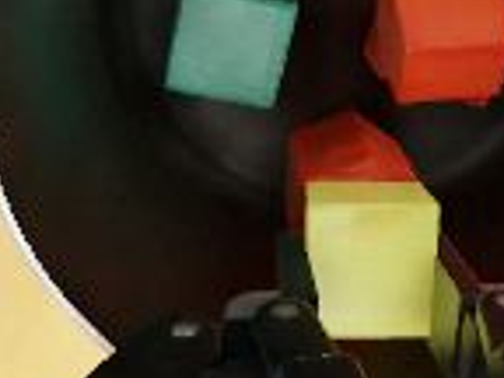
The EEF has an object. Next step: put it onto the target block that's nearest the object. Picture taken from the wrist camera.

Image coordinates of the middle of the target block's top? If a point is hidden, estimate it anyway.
(359, 224)
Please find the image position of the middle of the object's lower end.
(362, 240)
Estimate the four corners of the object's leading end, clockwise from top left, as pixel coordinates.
(305, 180), (420, 180), (414, 297), (306, 297)
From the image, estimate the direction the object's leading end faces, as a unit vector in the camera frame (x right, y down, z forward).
[0.06, -0.29, 0.96]
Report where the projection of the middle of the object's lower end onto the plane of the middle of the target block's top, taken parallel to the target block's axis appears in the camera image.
(355, 216)
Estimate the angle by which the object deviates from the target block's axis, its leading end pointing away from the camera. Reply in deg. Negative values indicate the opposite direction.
16
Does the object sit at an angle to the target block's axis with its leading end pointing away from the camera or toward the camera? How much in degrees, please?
16° away
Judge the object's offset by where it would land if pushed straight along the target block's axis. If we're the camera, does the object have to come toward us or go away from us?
away from us
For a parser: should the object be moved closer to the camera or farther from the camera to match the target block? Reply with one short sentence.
It should be moved farther from the camera.
